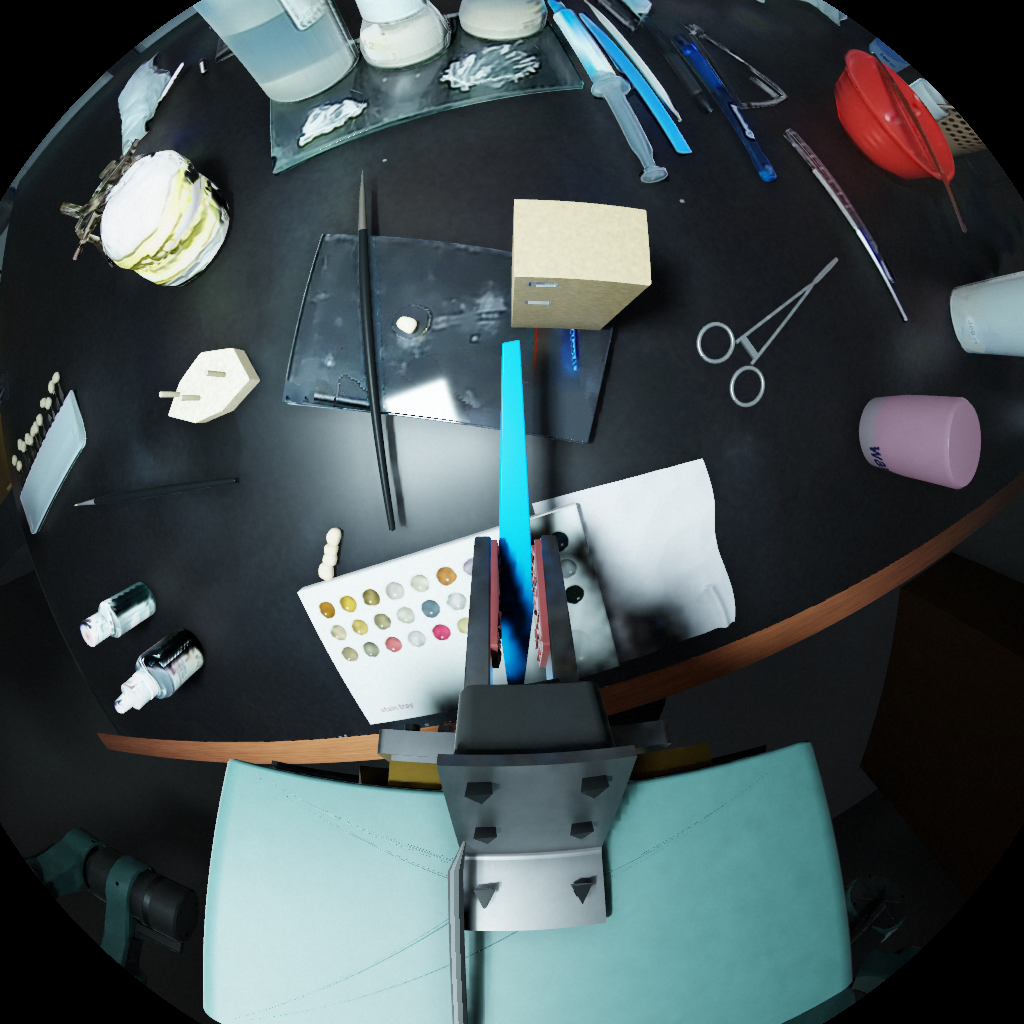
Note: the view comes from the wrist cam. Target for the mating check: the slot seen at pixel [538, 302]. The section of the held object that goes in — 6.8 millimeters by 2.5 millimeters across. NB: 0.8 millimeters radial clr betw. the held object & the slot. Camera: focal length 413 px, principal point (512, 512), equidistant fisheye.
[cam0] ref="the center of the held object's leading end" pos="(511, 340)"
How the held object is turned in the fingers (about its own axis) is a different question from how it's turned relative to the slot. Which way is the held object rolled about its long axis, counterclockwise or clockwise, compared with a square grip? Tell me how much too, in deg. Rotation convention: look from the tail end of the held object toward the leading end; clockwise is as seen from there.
0°
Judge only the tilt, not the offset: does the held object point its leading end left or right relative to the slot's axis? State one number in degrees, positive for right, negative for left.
-1
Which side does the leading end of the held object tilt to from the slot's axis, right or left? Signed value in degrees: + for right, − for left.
-1
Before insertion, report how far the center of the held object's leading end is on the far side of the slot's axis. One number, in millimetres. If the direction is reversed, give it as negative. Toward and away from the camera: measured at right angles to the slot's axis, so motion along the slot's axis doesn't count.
1.5
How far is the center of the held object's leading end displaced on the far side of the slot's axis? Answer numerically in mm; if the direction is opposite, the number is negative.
1.5
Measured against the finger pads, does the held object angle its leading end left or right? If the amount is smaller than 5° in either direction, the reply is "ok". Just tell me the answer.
ok
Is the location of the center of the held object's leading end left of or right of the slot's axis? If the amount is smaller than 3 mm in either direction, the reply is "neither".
Left
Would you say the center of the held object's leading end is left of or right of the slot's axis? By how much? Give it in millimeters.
9.1 mm left
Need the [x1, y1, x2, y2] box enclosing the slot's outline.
[525, 300, 550, 304]
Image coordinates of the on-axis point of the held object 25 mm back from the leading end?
(512, 413)
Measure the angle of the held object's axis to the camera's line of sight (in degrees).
79
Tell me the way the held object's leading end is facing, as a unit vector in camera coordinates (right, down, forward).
[-0.02, -0.98, -0.22]
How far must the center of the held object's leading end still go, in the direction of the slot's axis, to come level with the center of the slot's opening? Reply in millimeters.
13.3 mm
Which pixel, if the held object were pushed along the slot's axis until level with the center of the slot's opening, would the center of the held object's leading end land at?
(511, 303)
